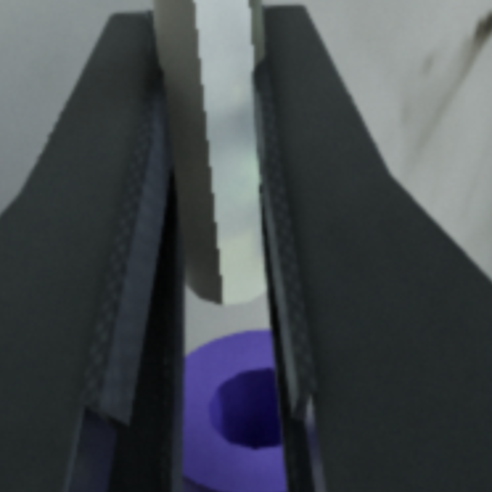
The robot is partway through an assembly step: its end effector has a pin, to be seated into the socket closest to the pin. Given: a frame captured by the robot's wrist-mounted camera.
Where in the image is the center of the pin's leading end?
(230, 267)
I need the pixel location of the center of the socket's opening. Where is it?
(262, 407)
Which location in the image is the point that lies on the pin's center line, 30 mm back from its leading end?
(209, 31)
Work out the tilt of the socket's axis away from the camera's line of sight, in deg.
44°
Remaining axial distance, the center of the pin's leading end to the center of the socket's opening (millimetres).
16.4 mm
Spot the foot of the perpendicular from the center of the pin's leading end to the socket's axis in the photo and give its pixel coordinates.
(252, 283)
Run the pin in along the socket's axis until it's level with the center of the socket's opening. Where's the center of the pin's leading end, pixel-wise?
(240, 390)
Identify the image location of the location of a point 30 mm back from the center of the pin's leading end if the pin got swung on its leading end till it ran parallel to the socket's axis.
(208, 1)
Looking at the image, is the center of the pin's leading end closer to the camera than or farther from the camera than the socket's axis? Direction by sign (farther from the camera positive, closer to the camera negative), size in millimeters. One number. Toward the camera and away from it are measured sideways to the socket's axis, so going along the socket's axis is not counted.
2.5
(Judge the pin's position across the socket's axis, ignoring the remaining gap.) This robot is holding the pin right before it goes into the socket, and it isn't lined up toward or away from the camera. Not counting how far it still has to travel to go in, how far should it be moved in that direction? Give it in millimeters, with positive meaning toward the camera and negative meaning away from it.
+2.5 mm
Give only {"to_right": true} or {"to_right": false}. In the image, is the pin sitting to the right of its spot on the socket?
{"to_right": false}
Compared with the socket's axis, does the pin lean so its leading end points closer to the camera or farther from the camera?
Farther
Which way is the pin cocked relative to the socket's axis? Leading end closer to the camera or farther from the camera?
Farther
